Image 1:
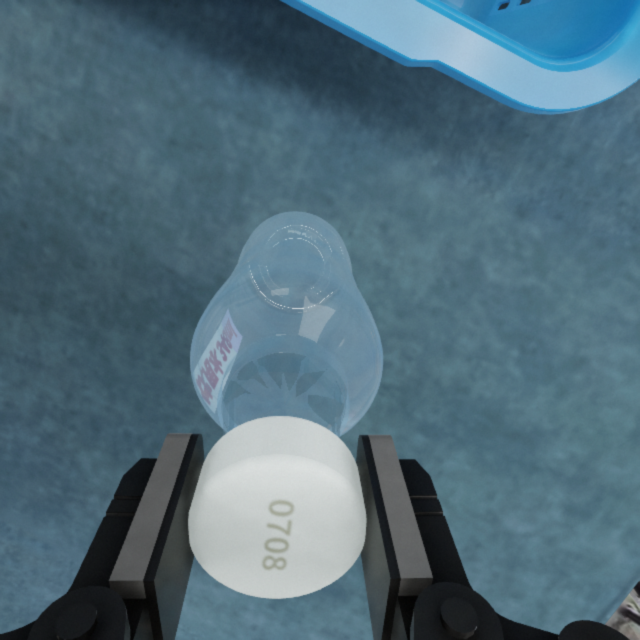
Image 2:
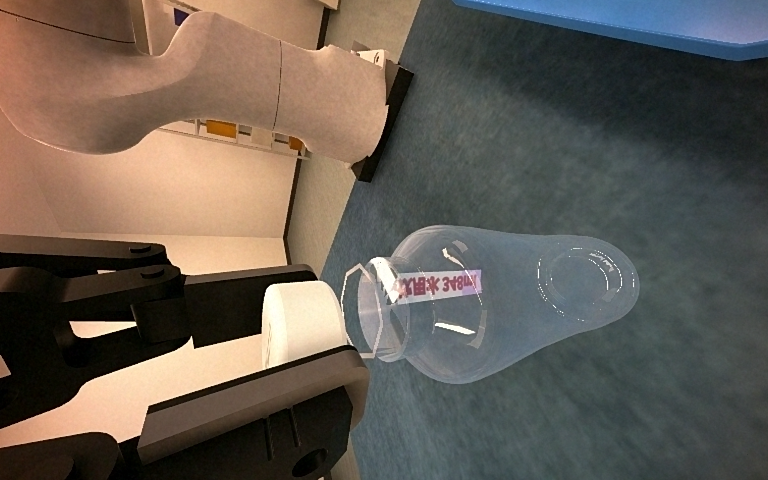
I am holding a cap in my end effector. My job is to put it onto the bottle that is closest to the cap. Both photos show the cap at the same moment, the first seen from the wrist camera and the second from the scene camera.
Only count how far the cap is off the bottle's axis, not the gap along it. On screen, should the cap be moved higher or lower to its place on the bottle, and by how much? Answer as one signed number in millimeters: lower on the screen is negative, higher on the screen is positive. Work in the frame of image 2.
+6.7 mm
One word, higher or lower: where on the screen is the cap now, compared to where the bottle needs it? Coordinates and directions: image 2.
lower
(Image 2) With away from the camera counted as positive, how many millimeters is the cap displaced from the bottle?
5.8 mm
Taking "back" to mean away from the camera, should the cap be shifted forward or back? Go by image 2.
forward
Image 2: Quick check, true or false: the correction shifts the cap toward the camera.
True
